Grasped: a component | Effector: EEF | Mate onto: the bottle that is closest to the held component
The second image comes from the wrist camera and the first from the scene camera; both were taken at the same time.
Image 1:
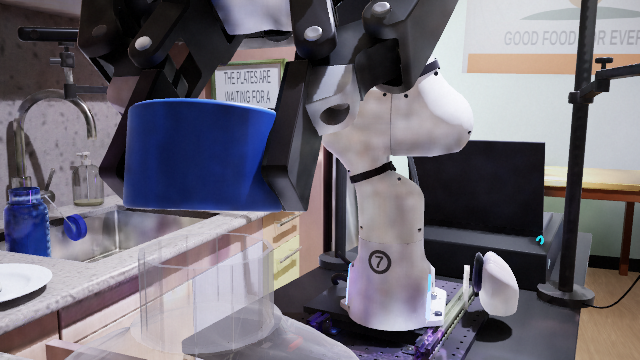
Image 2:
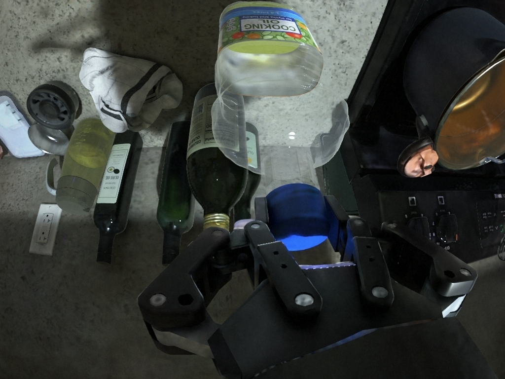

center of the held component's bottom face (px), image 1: [205, 210]
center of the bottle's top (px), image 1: [206, 248]
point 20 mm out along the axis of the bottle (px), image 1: [205, 176]
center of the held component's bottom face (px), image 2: [293, 202]
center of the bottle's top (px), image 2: [291, 189]
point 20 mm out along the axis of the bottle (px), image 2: [295, 215]
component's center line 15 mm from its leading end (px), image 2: [295, 221]
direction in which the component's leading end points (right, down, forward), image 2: [-0.02, -0.76, 0.65]
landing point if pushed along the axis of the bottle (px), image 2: [291, 189]
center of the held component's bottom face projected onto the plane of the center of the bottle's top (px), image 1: [206, 248]
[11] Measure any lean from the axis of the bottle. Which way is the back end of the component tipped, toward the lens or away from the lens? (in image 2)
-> Toward the lens
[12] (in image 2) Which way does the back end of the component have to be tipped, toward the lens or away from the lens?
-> Away from the lens
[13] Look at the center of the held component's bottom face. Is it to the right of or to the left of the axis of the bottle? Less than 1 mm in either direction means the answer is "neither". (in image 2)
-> neither
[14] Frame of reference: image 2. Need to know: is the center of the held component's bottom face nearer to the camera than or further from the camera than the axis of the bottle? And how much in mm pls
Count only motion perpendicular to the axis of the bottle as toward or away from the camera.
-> 0.2 mm further
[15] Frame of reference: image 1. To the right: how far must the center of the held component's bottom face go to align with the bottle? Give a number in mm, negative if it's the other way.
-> +0.2
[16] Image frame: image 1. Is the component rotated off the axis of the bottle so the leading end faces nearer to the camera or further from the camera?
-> nearer
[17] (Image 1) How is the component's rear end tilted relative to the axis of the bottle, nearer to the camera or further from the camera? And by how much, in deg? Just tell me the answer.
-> 11 degrees further
